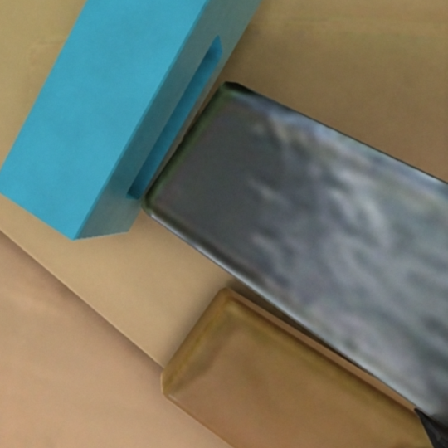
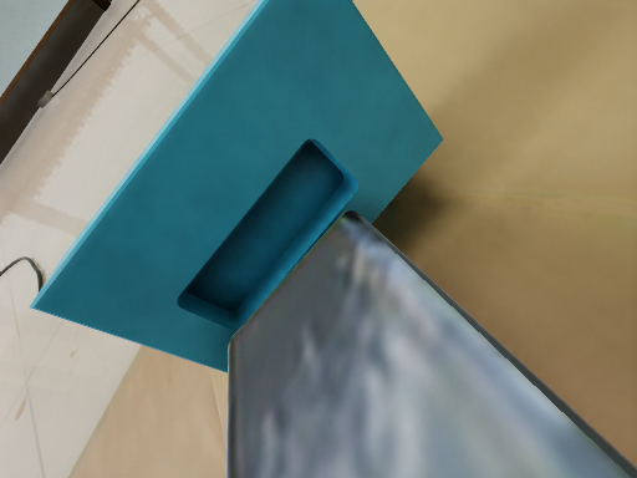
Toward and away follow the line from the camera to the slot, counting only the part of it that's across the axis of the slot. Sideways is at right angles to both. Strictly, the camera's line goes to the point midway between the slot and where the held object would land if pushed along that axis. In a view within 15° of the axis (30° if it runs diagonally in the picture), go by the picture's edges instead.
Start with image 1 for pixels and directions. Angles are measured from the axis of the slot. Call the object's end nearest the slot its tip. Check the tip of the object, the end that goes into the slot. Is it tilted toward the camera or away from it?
Away from it
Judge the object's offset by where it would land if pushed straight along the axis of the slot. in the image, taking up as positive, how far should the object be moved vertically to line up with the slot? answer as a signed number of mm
+7 mm
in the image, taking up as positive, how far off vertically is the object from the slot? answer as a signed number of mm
-7 mm
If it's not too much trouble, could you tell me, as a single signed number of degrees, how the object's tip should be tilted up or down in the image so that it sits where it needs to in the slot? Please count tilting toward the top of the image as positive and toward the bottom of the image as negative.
-4°
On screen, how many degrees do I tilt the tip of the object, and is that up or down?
4°, down
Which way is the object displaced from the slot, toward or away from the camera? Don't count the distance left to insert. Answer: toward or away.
away
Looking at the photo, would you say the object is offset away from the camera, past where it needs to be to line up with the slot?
Yes
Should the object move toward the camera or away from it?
toward
